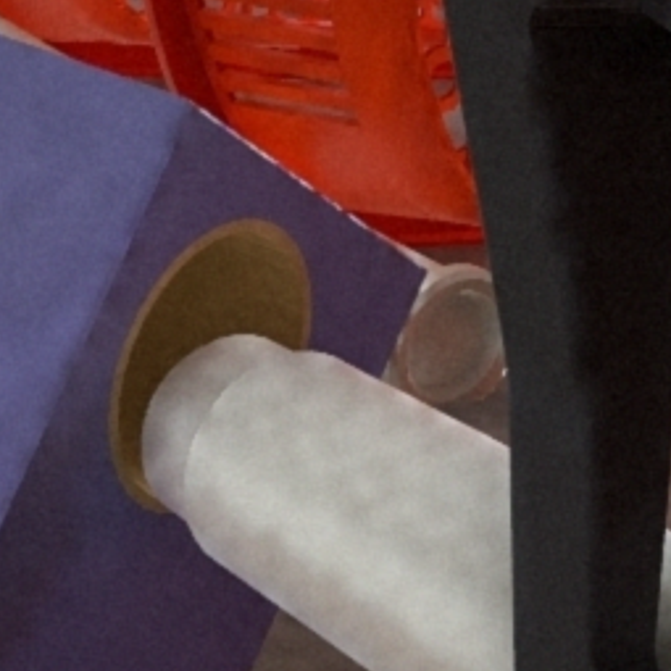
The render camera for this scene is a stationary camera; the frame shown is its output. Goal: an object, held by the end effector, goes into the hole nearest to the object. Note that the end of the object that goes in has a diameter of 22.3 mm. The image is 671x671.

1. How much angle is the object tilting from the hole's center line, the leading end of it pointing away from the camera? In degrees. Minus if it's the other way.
17
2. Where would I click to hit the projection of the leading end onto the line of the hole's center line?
[249, 381]
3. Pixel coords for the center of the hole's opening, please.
[215, 367]
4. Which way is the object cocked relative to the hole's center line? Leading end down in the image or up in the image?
Up
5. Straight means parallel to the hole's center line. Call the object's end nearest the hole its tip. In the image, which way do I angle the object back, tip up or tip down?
Tip down
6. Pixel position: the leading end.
[220, 424]
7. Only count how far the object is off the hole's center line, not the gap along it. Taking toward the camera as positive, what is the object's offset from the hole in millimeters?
1.7 mm
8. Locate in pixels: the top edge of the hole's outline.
[272, 237]
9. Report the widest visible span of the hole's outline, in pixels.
285
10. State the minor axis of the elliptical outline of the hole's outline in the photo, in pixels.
160
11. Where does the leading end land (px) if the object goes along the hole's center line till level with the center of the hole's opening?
[186, 409]
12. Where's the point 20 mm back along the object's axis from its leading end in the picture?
[342, 499]
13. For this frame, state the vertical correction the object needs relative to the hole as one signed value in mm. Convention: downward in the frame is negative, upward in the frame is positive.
+4.9 mm
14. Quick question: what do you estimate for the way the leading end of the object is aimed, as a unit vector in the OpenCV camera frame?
[-0.64, -0.31, 0.70]
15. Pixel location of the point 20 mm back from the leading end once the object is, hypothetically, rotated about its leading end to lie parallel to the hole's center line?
[386, 496]
